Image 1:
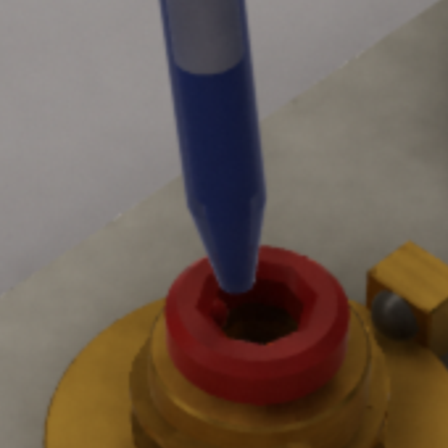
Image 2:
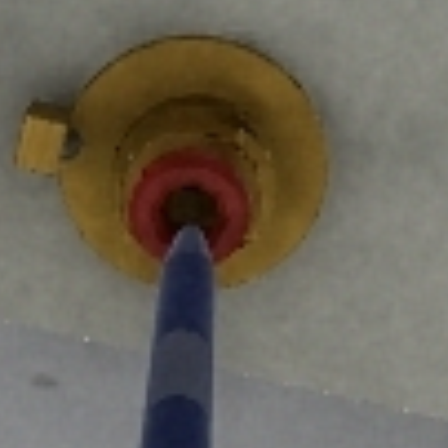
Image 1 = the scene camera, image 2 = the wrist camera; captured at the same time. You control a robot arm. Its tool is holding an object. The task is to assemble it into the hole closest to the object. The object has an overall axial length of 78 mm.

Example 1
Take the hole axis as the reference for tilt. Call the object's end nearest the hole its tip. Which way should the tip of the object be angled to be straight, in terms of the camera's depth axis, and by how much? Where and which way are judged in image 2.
Away from the camera, 6.0°
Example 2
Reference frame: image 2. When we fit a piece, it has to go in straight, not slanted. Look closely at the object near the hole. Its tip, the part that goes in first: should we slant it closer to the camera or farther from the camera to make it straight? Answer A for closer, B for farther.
B
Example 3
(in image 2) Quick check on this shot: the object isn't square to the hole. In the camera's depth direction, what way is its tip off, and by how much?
Toward the camera, 6.0°
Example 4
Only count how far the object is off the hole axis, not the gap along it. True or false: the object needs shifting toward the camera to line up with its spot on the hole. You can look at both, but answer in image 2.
True
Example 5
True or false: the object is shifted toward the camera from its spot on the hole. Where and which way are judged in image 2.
False
